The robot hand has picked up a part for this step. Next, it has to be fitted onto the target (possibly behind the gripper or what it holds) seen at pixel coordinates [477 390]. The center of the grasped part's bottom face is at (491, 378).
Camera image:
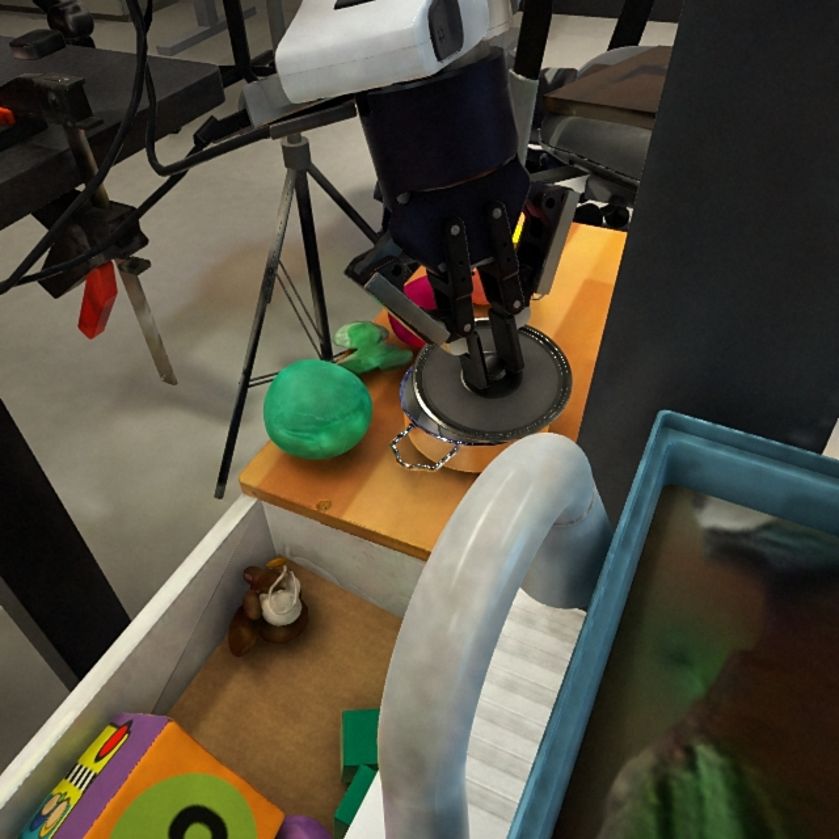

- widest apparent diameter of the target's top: 157 px
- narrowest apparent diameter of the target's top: 102 px
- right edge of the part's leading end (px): (571, 381)
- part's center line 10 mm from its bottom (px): (492, 367)
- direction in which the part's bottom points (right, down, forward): [0.04, 0.59, 0.81]
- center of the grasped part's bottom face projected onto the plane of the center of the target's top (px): (490, 392)
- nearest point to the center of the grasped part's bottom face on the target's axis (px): (477, 376)

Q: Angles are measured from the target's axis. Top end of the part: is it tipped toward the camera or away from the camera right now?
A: toward

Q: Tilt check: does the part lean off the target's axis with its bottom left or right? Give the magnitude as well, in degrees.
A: left, 1 degree

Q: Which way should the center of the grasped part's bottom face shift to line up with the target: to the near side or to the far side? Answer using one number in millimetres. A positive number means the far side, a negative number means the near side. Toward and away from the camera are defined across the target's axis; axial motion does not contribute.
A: +1
